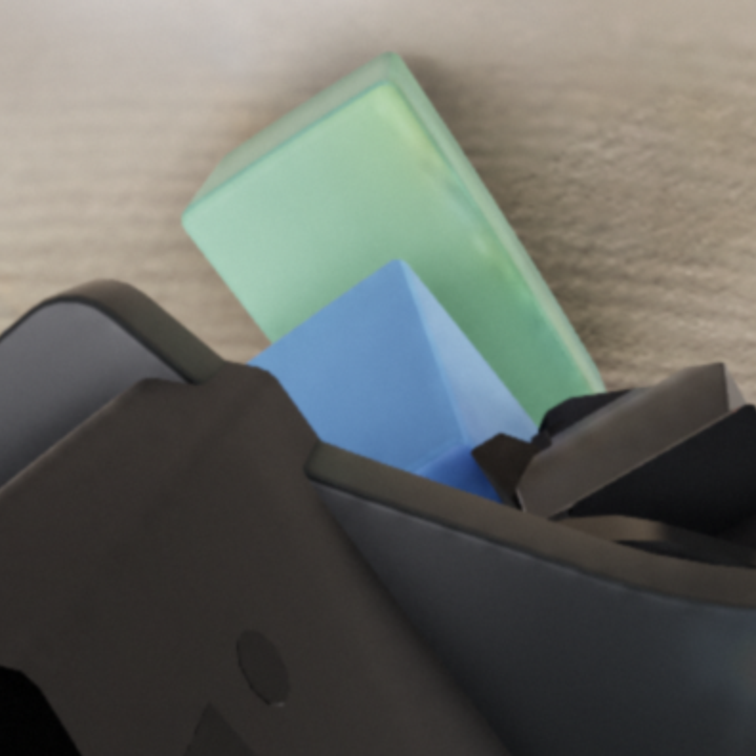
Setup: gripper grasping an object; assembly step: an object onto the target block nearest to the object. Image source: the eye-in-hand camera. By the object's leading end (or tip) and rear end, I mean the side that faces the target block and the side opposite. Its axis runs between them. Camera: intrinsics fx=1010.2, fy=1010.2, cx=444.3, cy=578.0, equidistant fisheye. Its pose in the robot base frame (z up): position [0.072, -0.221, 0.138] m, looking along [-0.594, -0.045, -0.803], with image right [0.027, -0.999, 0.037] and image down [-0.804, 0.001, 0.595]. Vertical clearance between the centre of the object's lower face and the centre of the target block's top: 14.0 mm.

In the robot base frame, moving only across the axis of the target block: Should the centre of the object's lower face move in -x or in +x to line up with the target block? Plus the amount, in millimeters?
+x, 12.4 mm
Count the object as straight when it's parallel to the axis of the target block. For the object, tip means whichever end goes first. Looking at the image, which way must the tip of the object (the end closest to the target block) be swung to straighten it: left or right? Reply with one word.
right
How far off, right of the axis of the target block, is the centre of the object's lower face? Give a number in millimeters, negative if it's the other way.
1.9
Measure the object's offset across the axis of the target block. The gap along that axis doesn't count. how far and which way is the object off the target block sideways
1.9 mm right
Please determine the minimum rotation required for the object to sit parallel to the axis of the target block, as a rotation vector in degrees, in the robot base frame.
[-10, 8, 0]
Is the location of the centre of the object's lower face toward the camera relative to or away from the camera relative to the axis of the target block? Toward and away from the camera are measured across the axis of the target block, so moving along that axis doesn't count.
Away
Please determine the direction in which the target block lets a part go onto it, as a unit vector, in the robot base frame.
[0.00, 0.00, -1.00]
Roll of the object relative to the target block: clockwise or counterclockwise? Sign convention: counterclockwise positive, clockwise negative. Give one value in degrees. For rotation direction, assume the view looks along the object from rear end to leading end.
1
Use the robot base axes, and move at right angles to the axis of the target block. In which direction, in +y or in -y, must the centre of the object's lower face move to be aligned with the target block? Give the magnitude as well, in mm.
+y, 2.8 mm
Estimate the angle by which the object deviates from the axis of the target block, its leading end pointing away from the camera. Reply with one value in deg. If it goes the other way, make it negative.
-9
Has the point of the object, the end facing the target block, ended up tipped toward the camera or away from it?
Toward the camera
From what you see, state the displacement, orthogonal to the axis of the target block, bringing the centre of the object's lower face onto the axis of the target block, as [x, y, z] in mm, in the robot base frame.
[12.4, 2.8, 0.0]
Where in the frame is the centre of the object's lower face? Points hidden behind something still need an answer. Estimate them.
(446, 503)
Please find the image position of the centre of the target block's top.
(421, 349)
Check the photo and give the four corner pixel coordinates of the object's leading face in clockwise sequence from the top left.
(174, 407), (413, 243), (654, 579), (469, 682)
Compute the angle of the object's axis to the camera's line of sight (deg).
42 degrees
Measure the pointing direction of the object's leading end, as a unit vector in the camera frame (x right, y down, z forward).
[-0.20, -0.70, 0.69]
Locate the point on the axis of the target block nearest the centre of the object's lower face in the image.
(423, 403)
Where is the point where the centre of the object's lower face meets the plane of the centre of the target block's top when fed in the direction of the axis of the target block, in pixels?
(442, 442)
